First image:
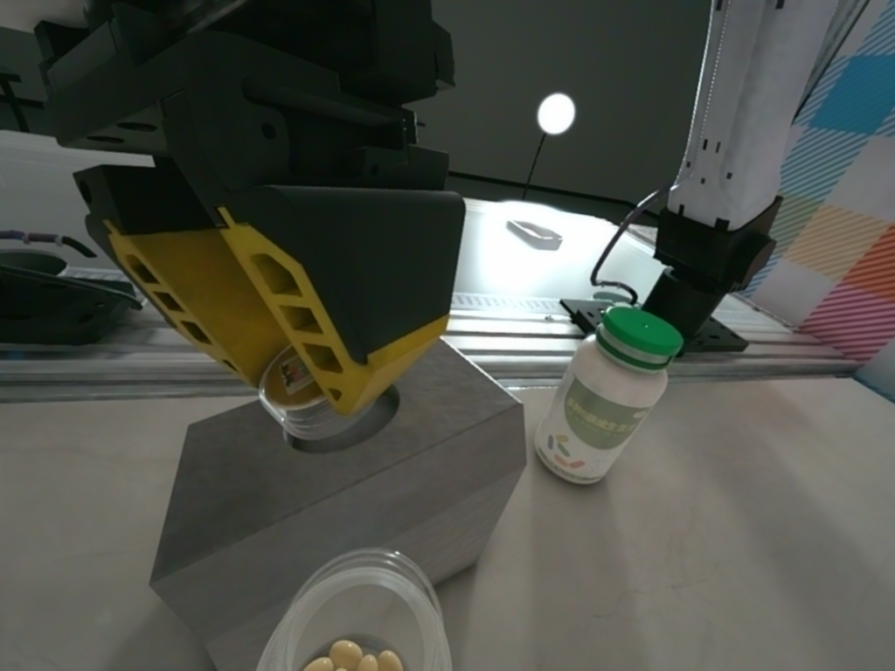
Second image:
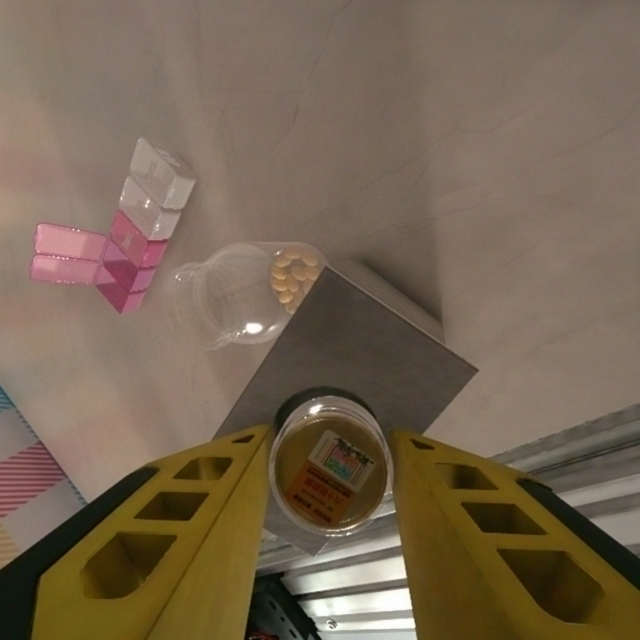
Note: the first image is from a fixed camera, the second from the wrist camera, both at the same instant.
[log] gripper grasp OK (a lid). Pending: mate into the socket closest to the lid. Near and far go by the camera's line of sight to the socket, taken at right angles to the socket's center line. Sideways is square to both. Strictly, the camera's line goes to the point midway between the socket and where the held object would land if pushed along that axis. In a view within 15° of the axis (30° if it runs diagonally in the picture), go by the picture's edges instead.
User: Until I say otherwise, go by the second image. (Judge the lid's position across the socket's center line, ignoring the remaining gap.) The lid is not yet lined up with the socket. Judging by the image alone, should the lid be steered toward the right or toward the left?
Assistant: Toward the left
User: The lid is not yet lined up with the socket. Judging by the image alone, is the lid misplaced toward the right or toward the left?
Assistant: Toward the right
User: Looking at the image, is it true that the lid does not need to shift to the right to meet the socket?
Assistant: Yes
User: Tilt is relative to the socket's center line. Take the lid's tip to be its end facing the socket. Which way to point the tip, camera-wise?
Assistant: Toward the camera.
